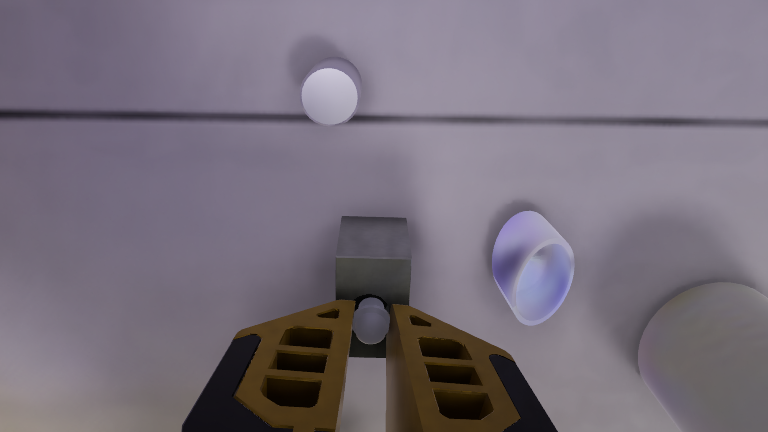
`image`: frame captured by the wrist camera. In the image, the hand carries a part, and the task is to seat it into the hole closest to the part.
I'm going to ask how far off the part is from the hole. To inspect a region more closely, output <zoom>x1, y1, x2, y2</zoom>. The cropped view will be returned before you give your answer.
<zoom>320, 250, 420, 350</zoom>
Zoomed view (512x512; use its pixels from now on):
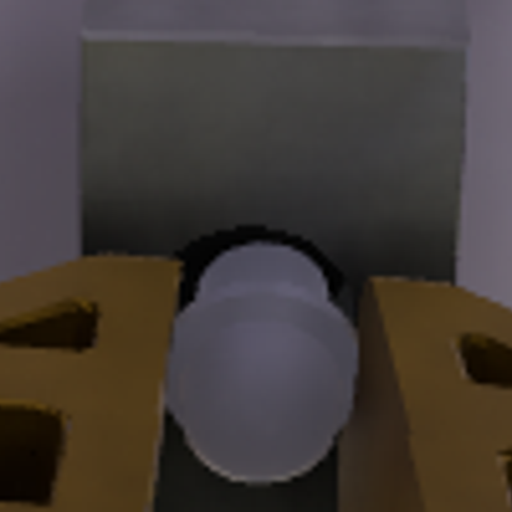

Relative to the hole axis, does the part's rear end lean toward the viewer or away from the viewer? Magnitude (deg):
away, 6°

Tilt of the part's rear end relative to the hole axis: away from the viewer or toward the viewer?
away

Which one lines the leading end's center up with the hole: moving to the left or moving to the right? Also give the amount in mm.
left, 0.7 mm

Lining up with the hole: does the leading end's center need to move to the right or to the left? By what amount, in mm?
left, 0.7 mm

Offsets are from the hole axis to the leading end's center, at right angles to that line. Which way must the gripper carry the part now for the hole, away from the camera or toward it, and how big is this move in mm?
Away from the camera, 1.7 mm.

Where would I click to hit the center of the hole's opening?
(250, 319)

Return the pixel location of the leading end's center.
(263, 297)

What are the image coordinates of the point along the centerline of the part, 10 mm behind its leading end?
(260, 409)

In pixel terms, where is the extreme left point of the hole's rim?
(146, 317)

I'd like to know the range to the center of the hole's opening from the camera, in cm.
17.1 cm

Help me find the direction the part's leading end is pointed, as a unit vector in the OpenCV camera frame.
[-0.01, -0.45, 0.89]

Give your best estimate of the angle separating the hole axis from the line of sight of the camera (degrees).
30°

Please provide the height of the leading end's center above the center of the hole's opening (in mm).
0.6 mm

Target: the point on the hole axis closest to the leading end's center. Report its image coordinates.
(250, 324)

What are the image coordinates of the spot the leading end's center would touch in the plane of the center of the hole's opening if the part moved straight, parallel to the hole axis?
(263, 292)
